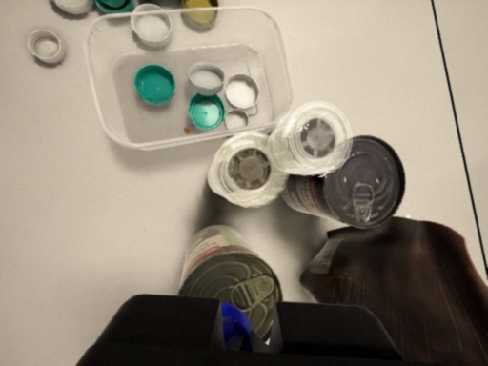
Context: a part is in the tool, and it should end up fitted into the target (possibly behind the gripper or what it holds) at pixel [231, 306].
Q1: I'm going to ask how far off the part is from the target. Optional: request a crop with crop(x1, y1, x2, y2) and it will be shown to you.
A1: crop(30, 86, 310, 366)
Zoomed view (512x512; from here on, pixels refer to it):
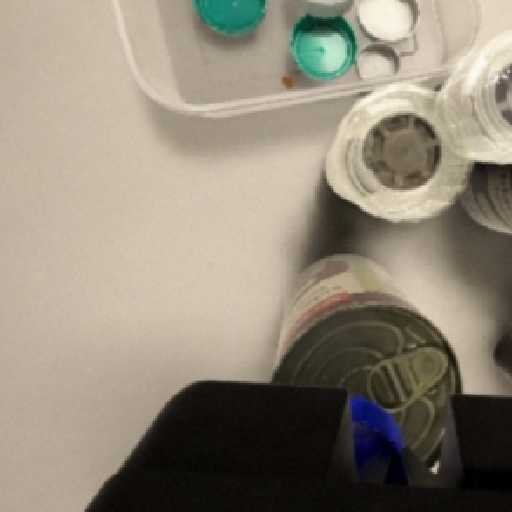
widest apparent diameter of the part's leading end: 114 px
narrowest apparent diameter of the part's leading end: 97 px
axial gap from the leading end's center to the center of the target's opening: 9.9 mm
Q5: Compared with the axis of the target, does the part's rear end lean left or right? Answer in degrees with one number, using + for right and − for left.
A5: -15.2
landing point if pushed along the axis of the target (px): (343, 426)
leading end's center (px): (346, 443)
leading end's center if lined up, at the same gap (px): (373, 418)
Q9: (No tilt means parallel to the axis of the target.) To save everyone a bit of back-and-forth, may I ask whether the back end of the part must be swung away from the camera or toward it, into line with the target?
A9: Toward
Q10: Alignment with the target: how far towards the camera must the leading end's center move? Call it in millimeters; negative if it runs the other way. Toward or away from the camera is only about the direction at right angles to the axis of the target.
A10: +5.3
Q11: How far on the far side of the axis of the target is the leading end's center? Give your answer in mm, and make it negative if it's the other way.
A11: +5.3
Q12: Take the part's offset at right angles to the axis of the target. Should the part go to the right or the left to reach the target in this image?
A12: The right
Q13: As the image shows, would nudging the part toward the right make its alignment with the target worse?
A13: No
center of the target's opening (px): (369, 403)
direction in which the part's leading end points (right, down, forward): [0.03, -0.19, 0.98]
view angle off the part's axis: 44.5°
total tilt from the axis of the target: 17.5°
